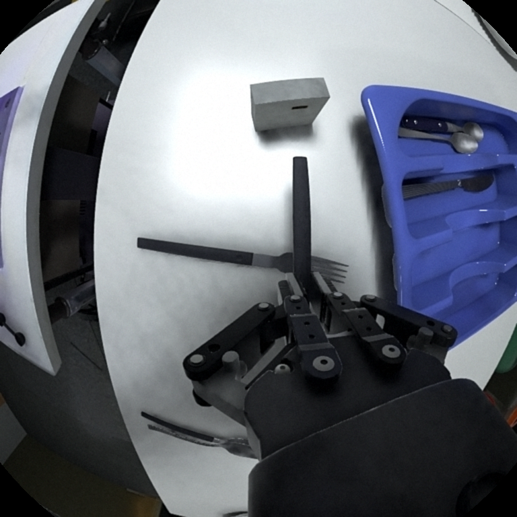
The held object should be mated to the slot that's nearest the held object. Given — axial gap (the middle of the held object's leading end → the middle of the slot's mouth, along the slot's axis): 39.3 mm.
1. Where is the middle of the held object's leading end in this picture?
[299, 156]
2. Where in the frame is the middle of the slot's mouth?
[299, 107]
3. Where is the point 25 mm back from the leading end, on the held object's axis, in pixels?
[301, 192]
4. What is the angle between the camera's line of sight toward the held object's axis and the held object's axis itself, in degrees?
80
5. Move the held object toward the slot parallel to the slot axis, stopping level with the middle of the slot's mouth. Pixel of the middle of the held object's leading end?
[287, 105]
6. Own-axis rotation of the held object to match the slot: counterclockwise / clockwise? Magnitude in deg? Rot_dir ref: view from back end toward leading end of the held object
Can't tell exactly from this view: somewhere between 21° clockwise and 10° counterclockwise. I'd look again from closer, or from another side.
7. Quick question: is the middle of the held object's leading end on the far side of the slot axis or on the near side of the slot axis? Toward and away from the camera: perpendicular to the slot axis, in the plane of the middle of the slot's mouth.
near side
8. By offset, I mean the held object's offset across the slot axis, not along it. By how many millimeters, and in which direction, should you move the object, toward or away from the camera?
8 mm away from the camera
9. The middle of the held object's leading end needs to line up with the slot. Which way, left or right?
right
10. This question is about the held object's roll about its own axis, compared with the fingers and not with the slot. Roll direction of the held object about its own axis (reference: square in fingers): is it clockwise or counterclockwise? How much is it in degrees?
Unclear from this view: somewhere between 9° clockwise and 22° counterclockwise. I'd look again from closer, or from another side.
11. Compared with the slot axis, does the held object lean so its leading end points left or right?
right
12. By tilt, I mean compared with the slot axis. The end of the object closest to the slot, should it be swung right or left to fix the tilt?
It should be swung left.
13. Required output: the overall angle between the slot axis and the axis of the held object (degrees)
10
